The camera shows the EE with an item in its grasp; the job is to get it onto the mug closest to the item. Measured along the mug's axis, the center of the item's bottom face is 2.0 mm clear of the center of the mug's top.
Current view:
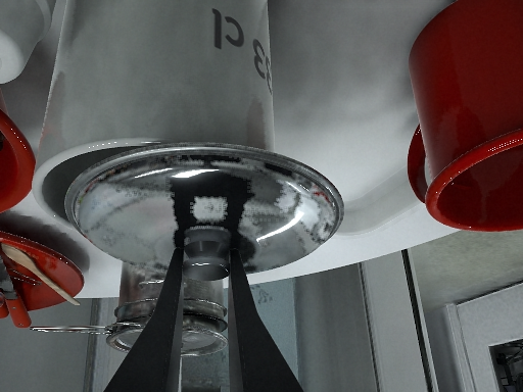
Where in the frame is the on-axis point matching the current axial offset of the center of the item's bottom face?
(160, 212)

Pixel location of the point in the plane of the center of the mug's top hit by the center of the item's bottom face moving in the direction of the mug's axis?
(208, 212)

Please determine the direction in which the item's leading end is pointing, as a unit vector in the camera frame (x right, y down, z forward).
[-0.02, -0.88, 0.48]

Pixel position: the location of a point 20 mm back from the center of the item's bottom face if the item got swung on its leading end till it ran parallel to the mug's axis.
(208, 272)

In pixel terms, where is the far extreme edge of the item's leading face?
(202, 265)

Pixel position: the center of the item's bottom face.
(208, 217)

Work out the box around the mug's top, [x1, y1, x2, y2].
[33, 142, 277, 250]

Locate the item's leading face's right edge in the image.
(339, 223)

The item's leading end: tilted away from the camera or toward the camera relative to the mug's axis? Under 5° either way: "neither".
neither

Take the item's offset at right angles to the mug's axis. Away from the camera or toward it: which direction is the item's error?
Away from the camera.

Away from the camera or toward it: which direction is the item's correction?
Toward the camera.

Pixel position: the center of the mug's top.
(160, 207)

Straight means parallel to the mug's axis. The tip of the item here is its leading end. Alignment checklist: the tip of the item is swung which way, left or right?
right
